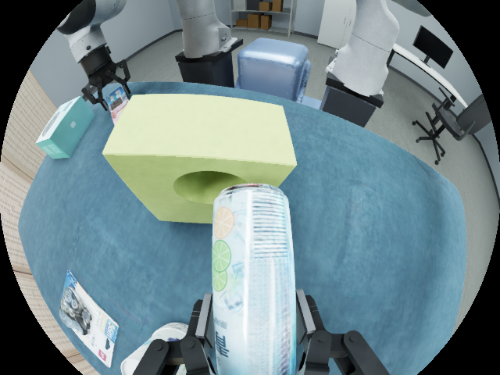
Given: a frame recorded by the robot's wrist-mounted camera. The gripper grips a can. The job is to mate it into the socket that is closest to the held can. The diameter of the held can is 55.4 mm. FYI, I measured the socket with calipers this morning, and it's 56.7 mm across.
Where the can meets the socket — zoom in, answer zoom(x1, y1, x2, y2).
zoom(90, 75, 390, 375)
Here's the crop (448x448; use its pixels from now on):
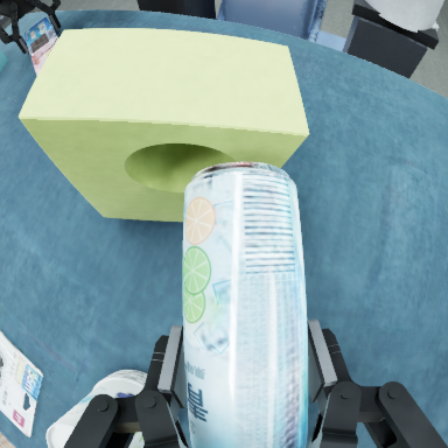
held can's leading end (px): x=240, y=182
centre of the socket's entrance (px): x=182, y=173
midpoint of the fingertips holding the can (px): x=245, y=339
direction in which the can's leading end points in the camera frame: [-0.03, -0.91, 0.42]
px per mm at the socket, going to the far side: 0.9
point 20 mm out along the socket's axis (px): x=180, y=213
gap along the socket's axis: 2.5 mm
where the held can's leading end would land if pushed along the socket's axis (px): x=240, y=177
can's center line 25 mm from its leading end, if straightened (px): x=242, y=231
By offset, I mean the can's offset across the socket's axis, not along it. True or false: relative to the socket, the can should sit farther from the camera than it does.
False
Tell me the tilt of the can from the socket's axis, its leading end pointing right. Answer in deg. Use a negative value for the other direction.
1
